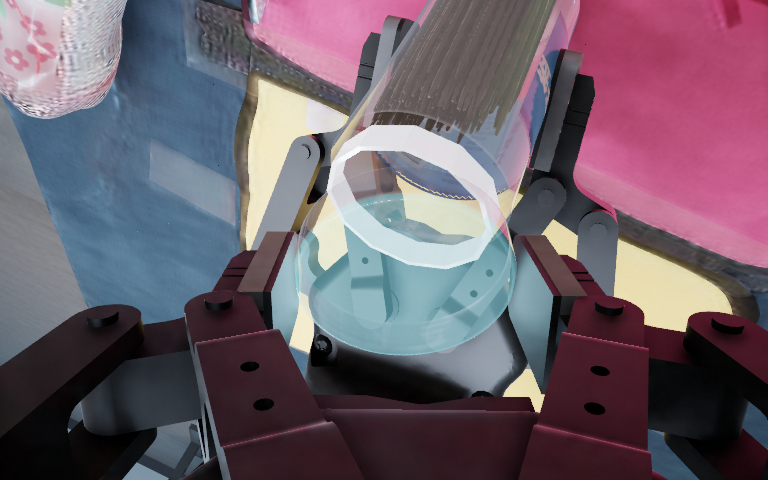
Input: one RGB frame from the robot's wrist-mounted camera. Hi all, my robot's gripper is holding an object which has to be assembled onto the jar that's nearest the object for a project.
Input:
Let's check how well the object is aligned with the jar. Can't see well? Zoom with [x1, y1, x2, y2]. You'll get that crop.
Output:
[240, 80, 600, 440]
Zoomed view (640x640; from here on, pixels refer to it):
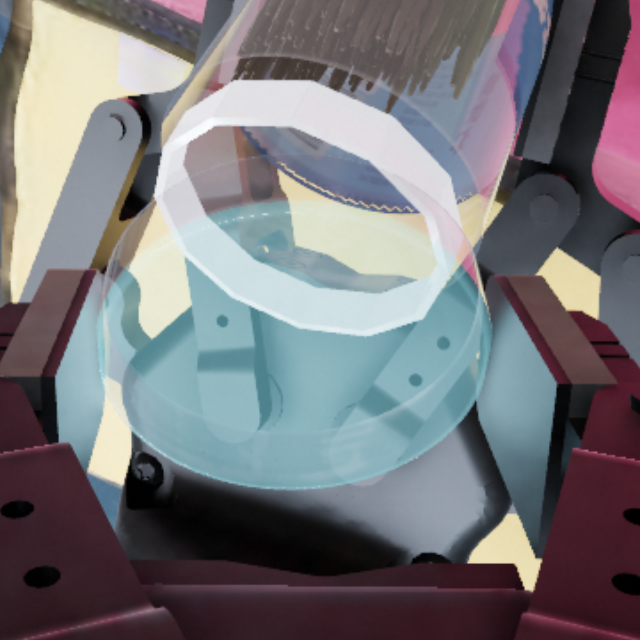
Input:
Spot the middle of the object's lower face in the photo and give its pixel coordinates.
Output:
(291, 307)
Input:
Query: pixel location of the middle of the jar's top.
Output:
(295, 235)
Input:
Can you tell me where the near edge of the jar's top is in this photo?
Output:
(341, 138)
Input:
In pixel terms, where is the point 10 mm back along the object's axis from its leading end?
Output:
(292, 355)
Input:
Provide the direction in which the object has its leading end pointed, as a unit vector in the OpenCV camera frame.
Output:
[0.01, -0.65, 0.76]
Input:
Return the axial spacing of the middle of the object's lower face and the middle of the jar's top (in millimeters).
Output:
14.0
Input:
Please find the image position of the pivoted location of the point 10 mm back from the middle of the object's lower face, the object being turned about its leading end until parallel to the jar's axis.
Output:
(266, 360)
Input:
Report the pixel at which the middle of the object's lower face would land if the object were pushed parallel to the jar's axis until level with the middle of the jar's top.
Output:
(324, 239)
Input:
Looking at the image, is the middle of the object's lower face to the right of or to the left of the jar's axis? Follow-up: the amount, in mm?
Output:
4.2 mm right
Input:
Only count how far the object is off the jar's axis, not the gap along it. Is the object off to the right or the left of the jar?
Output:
It's off to the right.
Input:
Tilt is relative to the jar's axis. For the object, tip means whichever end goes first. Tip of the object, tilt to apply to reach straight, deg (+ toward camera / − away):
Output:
17°
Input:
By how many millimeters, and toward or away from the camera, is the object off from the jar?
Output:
2.4 mm toward the camera.
